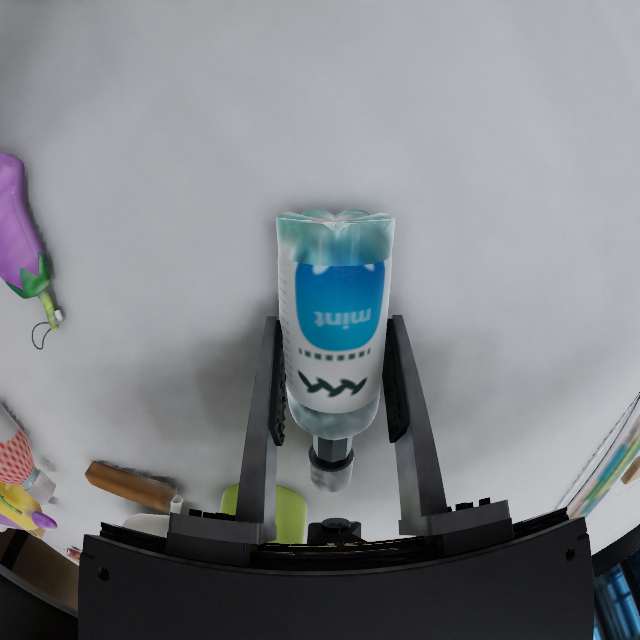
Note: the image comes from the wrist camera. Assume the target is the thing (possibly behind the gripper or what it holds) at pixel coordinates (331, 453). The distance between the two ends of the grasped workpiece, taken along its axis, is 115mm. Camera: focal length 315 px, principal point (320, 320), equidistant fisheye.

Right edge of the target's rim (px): (350, 454)
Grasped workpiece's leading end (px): (332, 448)

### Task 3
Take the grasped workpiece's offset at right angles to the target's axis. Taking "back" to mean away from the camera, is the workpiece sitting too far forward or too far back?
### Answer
too far forward

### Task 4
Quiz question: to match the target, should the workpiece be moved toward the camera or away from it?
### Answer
Away from it

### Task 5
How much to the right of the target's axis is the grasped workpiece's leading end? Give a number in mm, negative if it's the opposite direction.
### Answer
1
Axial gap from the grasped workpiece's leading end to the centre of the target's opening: 7 mm

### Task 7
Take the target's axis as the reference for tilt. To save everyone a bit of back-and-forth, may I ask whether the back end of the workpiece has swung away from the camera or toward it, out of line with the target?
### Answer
Away

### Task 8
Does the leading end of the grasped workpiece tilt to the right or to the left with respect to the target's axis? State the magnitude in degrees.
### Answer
1 degree right
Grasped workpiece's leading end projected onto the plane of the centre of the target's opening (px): (331, 456)
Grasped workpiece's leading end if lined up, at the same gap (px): (331, 445)
